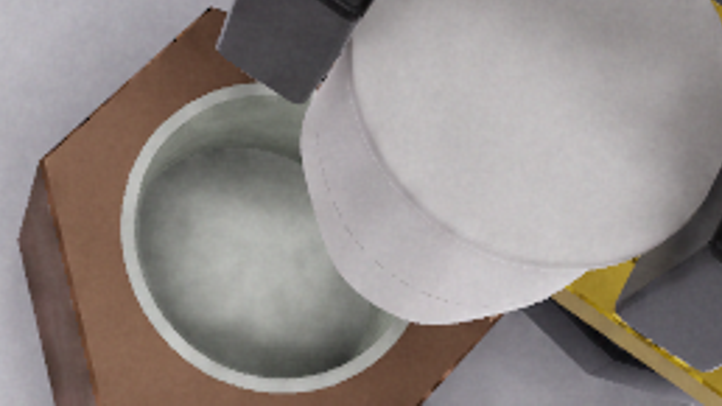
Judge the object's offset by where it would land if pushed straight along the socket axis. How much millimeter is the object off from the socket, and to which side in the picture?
10 mm to the right
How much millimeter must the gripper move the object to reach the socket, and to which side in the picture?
10 mm to the left
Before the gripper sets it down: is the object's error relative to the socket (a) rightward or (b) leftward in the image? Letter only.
a
